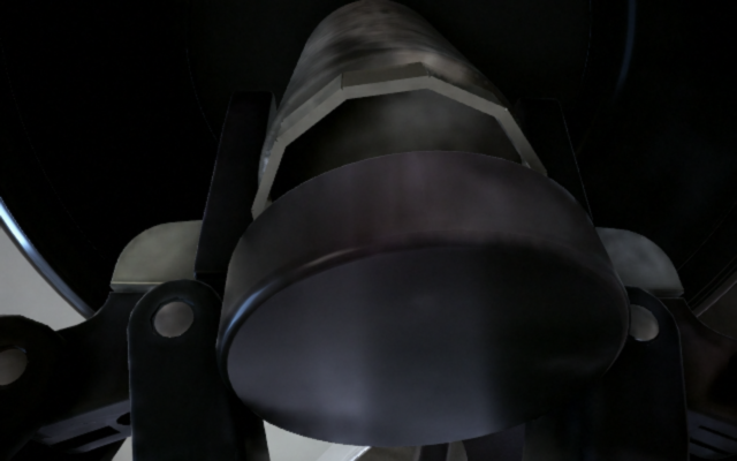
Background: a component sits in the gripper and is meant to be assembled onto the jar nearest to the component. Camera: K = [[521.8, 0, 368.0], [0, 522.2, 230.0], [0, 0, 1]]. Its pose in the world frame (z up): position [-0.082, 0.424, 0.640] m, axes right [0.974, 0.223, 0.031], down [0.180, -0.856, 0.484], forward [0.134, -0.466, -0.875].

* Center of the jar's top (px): (401, 226)
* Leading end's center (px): (411, 291)
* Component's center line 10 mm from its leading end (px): (421, 364)
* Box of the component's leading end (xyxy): [227, 149, 596, 378]
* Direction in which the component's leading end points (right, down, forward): [-0.06, -0.73, 0.68]
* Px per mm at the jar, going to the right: 7.7
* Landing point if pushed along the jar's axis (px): (406, 261)
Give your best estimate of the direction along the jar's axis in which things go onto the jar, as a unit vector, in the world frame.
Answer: [0.00, 0.00, -1.00]
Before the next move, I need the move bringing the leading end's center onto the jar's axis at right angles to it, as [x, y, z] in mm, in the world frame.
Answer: [-2.0, 5.2, 0.0]
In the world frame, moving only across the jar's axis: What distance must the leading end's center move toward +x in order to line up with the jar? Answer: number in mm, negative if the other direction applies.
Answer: -2
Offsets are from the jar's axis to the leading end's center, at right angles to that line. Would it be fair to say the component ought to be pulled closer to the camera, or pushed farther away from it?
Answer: pulled
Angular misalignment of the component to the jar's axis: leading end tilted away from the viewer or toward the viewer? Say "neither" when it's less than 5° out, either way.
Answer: Toward
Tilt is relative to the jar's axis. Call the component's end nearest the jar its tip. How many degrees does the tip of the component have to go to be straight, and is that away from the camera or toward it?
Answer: 18°, away from the camera
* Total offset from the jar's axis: 6 mm
